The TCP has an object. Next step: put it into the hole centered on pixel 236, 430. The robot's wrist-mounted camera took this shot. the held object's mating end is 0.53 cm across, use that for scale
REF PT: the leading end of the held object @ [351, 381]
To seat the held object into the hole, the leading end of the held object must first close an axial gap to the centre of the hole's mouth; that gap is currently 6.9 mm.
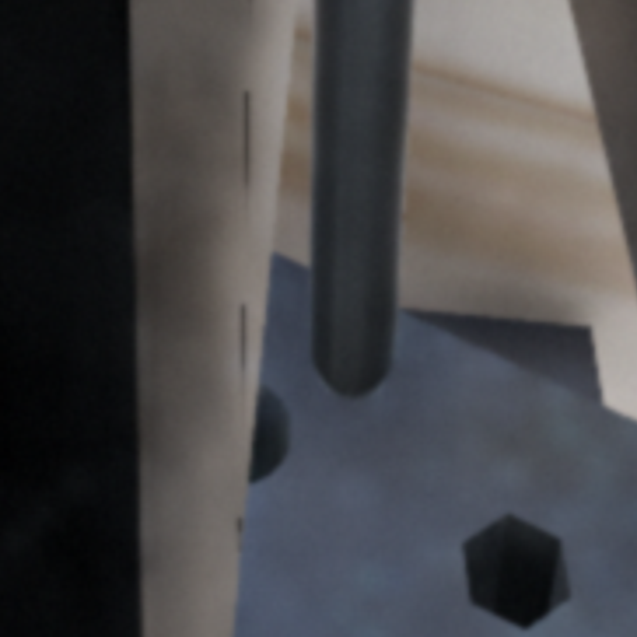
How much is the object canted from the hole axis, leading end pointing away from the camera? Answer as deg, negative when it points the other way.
-11

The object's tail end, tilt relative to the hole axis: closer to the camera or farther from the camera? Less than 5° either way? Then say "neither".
farther

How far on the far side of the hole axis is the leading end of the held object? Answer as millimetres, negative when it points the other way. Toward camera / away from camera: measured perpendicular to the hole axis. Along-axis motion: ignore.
-0.3

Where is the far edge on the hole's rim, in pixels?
[239, 377]

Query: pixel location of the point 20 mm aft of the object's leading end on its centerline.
[359, 122]

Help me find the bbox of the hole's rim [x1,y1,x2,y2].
[181, 378, 291, 484]

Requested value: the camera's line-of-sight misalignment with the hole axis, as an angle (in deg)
28°

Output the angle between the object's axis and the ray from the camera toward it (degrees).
40°

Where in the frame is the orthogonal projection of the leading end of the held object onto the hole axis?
[236, 369]

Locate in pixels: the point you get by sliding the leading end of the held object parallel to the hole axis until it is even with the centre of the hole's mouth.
[348, 442]

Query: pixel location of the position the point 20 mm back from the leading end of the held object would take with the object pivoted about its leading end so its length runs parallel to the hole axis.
[364, 181]

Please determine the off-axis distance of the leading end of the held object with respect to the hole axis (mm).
6.7 mm
